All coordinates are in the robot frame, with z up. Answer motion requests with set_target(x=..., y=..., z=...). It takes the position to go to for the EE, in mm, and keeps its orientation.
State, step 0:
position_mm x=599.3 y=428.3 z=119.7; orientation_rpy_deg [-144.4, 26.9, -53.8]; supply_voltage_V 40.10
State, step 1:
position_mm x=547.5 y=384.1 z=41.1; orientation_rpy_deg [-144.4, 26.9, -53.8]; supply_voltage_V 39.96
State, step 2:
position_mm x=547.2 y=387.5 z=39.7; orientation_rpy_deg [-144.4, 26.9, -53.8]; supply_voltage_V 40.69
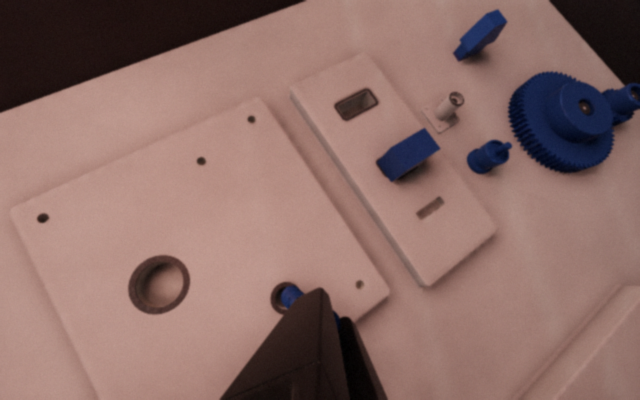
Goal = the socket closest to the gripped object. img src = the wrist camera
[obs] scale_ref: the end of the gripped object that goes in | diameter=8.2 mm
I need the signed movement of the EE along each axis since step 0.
x=-52.1 y=-40.8 z=-80.0
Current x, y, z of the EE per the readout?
x=547.2 y=387.5 z=39.7
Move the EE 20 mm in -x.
set_target(x=527.2, y=387.5, z=39.7)
